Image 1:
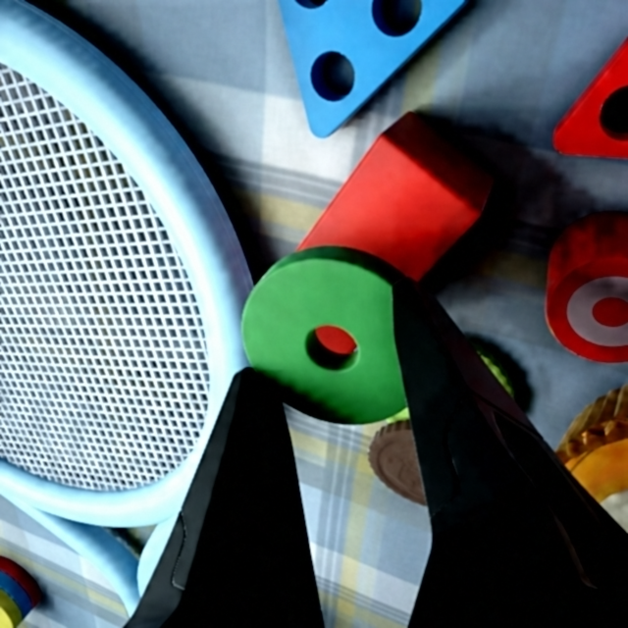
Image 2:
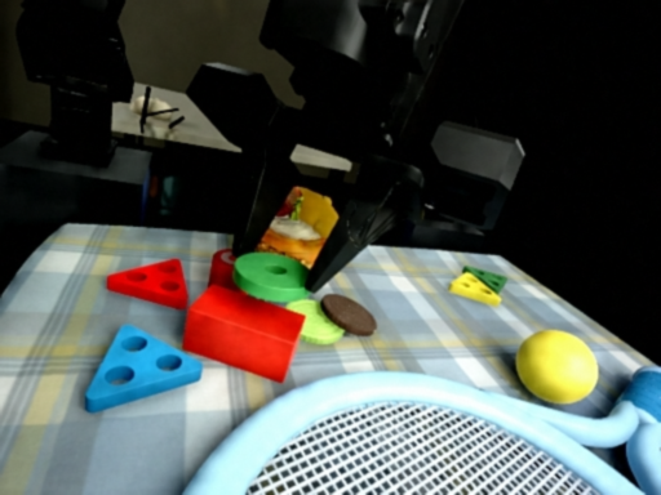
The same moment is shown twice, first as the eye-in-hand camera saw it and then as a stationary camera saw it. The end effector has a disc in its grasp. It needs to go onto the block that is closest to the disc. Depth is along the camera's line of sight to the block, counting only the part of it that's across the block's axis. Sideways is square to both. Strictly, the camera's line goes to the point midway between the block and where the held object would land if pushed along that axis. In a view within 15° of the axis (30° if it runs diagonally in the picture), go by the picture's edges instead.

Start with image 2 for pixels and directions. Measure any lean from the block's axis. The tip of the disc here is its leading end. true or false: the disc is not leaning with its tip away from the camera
true
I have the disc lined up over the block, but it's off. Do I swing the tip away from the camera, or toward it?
Away from the camera.
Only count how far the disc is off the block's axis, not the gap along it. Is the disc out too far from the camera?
Yes
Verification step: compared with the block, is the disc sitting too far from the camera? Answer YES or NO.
YES
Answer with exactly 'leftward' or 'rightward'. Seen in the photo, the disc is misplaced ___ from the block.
rightward
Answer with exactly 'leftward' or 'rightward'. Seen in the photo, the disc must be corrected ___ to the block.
leftward
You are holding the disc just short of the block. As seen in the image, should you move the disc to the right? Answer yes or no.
No
